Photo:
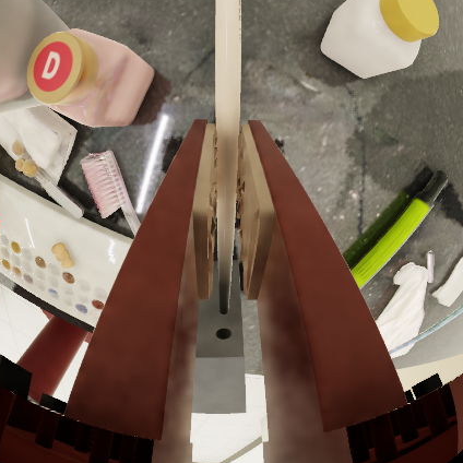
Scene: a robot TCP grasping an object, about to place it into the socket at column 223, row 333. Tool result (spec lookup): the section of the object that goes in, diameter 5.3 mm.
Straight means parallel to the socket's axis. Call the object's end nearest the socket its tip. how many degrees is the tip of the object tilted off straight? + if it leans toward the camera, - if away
-14°
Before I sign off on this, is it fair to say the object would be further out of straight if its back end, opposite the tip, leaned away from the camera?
No
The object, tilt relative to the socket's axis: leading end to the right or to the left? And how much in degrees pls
4 degrees left
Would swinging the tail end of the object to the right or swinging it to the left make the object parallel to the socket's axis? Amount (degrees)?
4 degrees left
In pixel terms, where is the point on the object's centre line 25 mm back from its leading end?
(224, 276)
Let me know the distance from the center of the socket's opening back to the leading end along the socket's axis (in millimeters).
4.7
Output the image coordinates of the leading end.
(223, 312)
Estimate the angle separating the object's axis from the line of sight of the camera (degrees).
34
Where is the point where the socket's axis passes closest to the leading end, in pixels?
(222, 326)
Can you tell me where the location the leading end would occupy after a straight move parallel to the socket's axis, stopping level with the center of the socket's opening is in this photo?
(224, 319)
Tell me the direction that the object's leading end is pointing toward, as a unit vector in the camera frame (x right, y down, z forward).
[0.00, 0.91, 0.42]
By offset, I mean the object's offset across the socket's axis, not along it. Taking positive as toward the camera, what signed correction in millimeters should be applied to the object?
+9.2 mm
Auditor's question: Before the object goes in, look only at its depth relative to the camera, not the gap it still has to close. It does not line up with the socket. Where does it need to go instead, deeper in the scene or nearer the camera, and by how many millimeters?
Nearer the camera, 9.2 mm
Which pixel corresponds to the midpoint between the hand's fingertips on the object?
(226, 159)
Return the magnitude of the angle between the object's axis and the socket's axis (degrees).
14
